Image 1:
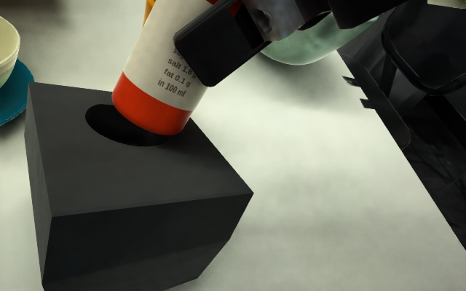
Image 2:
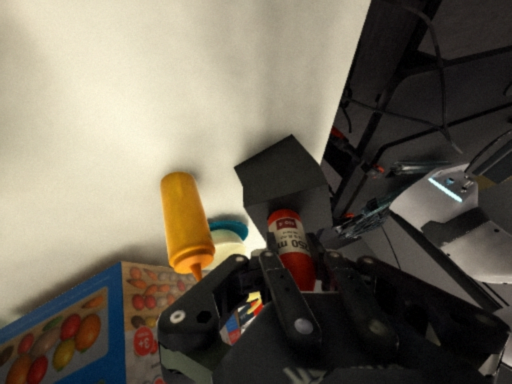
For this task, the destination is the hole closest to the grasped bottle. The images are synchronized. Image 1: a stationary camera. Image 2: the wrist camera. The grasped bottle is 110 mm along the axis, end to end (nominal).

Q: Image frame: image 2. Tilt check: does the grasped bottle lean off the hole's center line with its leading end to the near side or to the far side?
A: Far side
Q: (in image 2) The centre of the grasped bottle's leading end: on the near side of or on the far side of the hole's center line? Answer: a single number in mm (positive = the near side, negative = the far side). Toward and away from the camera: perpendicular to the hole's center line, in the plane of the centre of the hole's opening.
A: 6
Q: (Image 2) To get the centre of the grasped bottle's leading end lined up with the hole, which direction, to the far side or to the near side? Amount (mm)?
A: Far side, 6 mm
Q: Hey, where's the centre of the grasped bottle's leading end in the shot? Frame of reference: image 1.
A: (146, 116)
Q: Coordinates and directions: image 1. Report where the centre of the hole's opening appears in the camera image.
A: (130, 123)
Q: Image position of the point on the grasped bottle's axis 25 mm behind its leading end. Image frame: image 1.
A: (172, 67)
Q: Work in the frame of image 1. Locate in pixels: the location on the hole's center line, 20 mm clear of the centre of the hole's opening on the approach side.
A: (141, 80)
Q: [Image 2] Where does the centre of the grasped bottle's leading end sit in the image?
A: (283, 220)
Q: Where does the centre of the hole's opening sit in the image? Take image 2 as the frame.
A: (283, 220)
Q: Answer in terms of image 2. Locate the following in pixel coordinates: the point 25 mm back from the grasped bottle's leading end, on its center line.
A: (287, 238)
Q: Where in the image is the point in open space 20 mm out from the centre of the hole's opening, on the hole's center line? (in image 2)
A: (286, 236)
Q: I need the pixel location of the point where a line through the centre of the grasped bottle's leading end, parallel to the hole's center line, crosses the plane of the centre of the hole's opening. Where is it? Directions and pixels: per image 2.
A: (282, 216)
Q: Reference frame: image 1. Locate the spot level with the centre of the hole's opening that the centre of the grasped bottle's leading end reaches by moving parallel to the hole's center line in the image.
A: (143, 124)
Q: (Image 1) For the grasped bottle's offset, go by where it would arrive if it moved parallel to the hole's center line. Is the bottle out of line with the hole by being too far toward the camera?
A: No
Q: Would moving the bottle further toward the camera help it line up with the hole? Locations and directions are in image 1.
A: Yes
